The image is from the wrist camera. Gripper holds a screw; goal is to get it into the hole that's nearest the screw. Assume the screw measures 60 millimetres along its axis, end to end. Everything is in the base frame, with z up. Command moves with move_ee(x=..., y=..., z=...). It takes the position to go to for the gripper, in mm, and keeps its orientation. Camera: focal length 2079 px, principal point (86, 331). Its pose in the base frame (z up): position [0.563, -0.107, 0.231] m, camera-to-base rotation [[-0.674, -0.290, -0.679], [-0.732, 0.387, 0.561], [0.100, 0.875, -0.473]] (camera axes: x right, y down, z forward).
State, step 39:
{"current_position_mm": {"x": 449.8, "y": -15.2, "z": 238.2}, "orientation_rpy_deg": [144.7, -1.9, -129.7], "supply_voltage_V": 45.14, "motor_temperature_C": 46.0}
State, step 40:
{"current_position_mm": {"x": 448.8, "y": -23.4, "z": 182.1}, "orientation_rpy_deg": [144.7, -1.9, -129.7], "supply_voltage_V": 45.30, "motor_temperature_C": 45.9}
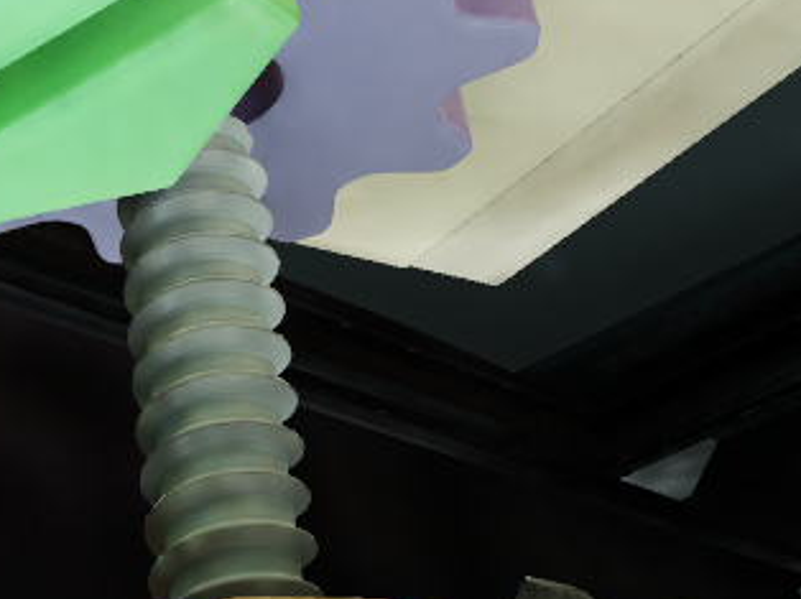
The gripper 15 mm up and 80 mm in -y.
move_ee(x=448.8, y=-103.4, z=197.1)
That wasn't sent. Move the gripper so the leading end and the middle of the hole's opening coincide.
move_ee(x=447.4, y=-24.9, z=177.2)
